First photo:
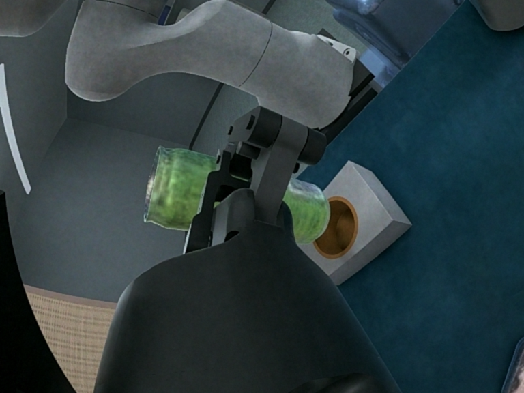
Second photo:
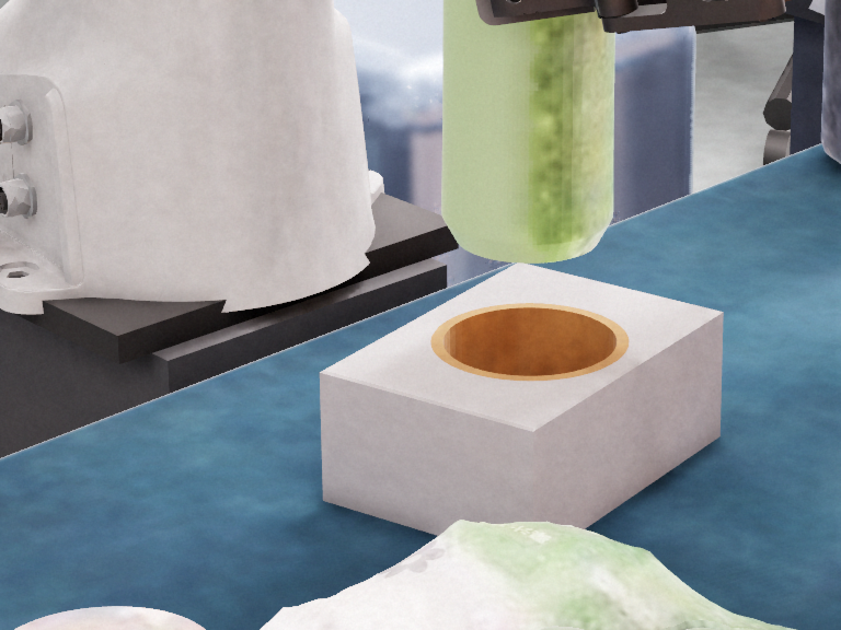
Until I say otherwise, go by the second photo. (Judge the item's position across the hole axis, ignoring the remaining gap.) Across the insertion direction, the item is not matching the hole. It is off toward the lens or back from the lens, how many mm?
Back from the lens, 8.5 mm.
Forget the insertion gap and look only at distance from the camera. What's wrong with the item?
Too far from the camera.
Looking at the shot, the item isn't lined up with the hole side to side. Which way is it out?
Left
